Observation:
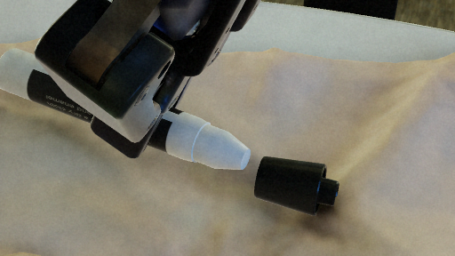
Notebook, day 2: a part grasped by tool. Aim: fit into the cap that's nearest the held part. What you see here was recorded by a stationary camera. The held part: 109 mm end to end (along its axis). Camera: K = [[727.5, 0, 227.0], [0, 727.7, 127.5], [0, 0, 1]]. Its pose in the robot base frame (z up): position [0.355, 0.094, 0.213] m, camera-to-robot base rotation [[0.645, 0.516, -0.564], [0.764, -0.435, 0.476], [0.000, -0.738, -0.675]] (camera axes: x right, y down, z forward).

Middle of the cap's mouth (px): (259, 176)
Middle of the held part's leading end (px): (245, 159)
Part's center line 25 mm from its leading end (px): (185, 136)
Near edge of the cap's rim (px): (256, 176)
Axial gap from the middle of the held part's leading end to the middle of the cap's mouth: 4.9 mm
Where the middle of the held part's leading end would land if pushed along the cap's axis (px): (258, 162)

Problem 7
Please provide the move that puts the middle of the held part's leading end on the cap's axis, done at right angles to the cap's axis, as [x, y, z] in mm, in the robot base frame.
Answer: [-1.1, 2.0, -9.9]

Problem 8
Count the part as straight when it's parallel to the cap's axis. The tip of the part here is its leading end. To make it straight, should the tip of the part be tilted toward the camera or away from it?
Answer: The tip should be tilted 6° away from the camera.

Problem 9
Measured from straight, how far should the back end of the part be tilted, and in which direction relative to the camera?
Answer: 6°, toward the camera

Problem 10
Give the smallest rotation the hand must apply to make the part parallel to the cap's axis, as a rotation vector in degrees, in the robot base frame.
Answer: [1, -1, 10]

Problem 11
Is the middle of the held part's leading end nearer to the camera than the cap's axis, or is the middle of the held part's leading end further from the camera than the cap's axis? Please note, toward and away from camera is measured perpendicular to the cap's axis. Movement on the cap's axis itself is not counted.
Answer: Nearer

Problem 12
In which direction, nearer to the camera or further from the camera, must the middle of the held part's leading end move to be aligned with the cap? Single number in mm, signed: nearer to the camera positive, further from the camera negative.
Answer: -8.7

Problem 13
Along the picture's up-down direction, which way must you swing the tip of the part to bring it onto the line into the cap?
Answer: Upward

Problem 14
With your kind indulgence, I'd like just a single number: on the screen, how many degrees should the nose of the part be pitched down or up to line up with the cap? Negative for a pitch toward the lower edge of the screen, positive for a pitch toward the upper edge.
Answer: +8°

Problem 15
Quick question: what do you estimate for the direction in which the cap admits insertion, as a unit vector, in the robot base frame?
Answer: [0.85, 0.53, 0.01]
